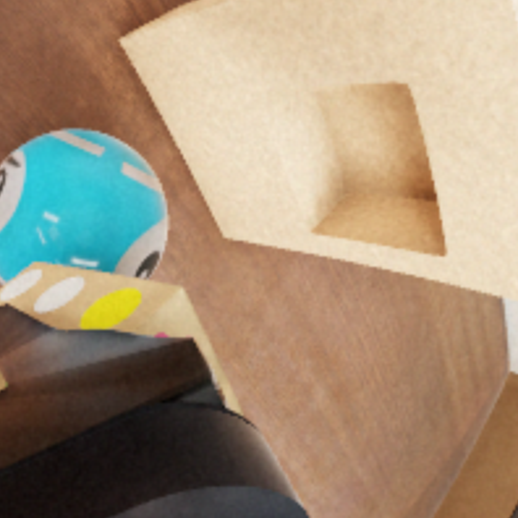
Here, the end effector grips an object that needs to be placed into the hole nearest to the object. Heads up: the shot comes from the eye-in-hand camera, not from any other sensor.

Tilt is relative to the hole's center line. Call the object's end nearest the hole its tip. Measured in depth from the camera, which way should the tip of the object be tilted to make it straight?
Toward the camera
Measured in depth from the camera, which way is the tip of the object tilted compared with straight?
Away from the camera
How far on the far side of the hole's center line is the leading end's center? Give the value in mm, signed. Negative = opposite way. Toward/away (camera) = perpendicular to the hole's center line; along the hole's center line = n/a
-5.4
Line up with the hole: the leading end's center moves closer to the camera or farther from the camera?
Farther
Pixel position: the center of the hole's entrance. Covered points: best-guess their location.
(351, 170)
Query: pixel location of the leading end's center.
(152, 367)
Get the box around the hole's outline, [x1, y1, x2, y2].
[252, 81, 448, 258]
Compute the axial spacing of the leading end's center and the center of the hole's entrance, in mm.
89.3 mm
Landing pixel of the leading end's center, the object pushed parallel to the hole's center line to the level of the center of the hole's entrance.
(359, 161)
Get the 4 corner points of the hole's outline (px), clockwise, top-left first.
(252, 94), (408, 81), (448, 258), (309, 233)
